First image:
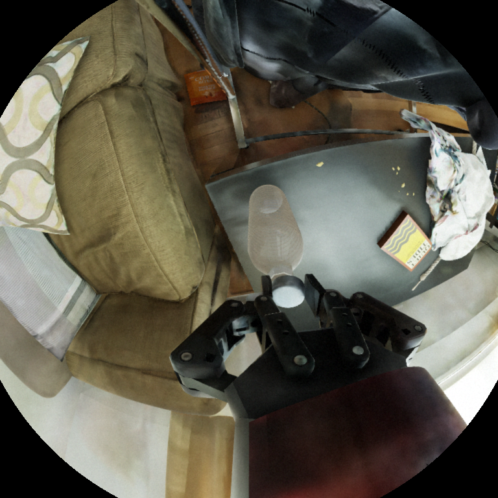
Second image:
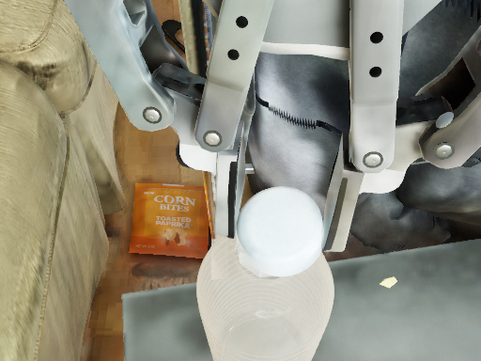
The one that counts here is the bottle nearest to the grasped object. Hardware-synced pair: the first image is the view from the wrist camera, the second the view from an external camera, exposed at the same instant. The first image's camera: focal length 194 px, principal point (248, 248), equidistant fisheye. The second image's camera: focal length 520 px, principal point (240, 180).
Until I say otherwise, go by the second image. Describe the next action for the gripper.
Swing the grasped object's rear end 11° right, pivoting on its leading end. Move the grasped object 5.5 mm left and 1.5 mm to the far side. Then slide it straight on.
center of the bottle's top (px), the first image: (281, 282)
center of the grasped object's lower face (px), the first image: (287, 286)
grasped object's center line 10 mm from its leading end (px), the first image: (287, 295)
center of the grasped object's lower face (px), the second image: (282, 238)
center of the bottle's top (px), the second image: (267, 238)
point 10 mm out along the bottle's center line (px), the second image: (268, 226)
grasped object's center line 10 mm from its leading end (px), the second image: (279, 225)
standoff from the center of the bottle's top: 4.9 mm
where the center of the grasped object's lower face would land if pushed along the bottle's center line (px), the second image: (282, 243)
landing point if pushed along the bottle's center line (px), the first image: (287, 283)
